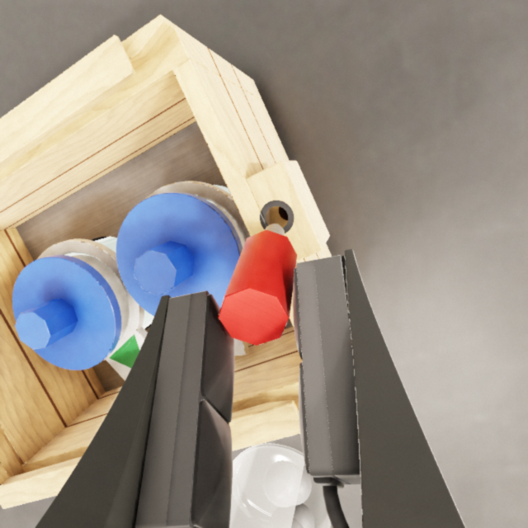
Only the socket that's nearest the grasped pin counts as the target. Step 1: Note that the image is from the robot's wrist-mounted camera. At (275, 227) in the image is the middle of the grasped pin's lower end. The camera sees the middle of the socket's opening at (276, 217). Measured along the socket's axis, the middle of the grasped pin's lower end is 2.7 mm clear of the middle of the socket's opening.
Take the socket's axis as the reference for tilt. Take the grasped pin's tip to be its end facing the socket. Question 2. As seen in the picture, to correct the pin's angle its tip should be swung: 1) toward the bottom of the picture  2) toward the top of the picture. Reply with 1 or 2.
1

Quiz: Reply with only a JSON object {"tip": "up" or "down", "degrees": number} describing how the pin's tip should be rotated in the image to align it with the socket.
{"tip": "down", "degrees": 14.8}

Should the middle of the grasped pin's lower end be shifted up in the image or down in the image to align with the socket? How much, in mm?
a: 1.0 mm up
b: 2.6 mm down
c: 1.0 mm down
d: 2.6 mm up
d

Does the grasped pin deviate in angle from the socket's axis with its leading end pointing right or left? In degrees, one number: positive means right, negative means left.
-6.2

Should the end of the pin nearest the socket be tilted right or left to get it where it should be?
right

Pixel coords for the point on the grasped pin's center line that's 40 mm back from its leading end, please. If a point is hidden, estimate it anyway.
(257, 301)

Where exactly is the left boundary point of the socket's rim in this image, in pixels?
(265, 217)

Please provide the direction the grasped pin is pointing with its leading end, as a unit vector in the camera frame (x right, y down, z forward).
[0.13, -0.49, 0.86]

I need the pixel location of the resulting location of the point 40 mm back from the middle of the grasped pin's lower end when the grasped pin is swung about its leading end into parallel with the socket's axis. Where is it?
(235, 257)
